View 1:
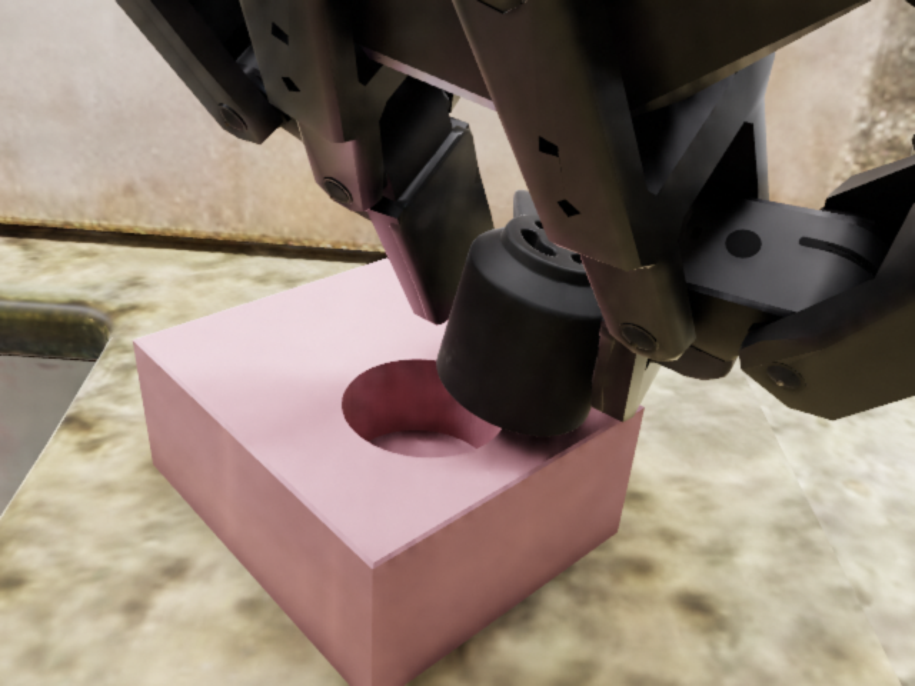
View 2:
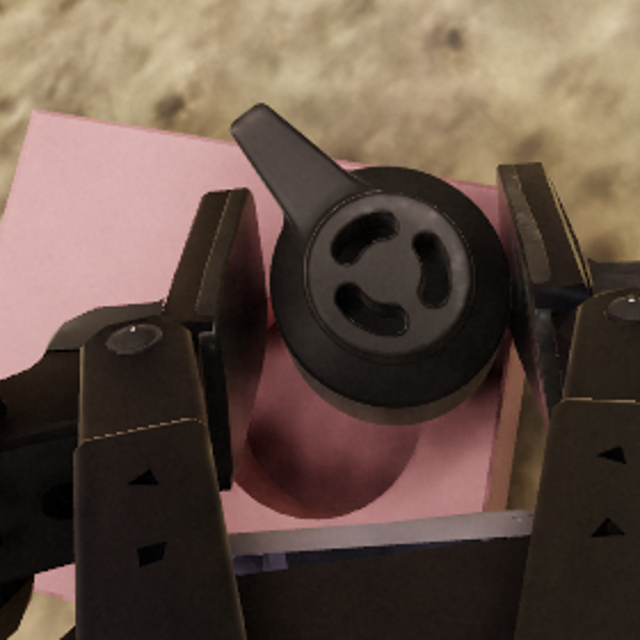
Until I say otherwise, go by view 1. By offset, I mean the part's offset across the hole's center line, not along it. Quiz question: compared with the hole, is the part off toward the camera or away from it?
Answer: Away from it
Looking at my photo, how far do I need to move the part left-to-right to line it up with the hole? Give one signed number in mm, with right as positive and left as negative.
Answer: -16.7 mm
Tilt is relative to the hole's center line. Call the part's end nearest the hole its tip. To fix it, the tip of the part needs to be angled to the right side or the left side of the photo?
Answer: It needs to be angled to the right side.
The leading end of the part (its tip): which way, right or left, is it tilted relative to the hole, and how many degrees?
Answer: Left, 11°
